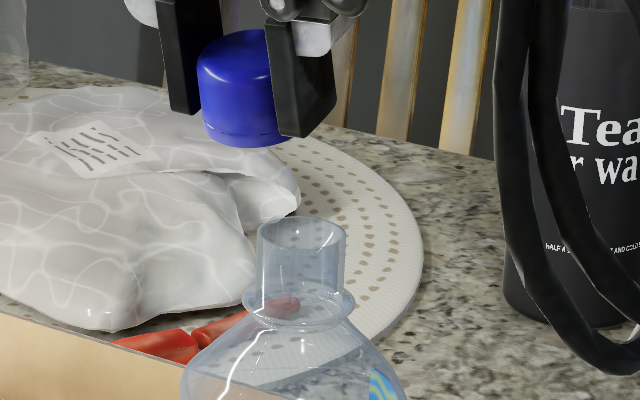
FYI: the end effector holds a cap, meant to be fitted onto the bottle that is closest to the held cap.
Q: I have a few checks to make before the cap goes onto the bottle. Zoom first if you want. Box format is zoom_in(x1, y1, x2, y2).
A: zoom_in(120, 0, 420, 300)
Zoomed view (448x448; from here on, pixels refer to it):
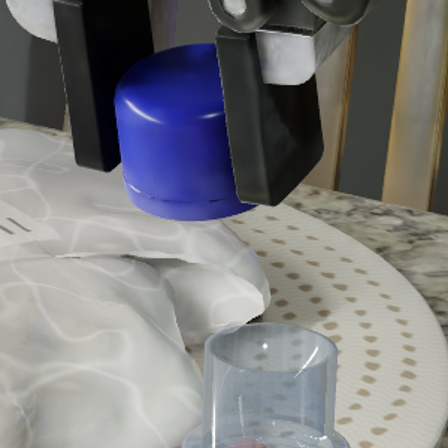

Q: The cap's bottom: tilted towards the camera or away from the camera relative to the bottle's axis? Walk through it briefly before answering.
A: If it were straight, the cap would be seen about 70° from end-on
It's seen about 60° from end-on
Its tail end leans 70 - 60 = 10° towards the camera, so its bottom points away from the camera
Final answer: Away

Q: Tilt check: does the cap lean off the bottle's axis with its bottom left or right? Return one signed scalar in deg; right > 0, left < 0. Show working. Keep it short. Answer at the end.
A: Bottom at (206, 179)
20 mm back along its center line: (194, 85)
If it were straight, that would be at (209, 77)
The difference has a component of 14.9 px left
At about 5.44 px/mm, that's 14.9 / 5.44 = 2.7 mm
Its tail end leans asin(2.7 / 20) = 8° that way, so its bottom points right
Final answer: +8

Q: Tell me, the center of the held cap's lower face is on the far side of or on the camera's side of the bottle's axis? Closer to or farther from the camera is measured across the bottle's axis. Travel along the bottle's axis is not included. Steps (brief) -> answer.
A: Bottom at (206, 179), bottle at (271, 348)
Gap along the axis ≈ 32.1 mm
Pushed straight on, it lands at (200, 338)
Its miss has a component of 6.8 px away from the camera
Scale that way ≈ 2.03 px/mm
Offset = 6.8 / 2.03 = 3.3 mm
Final answer: Far side

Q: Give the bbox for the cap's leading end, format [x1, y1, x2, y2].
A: [125, 138, 287, 222]

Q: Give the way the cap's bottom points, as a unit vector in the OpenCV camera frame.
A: [0.10, 0.84, 0.53]
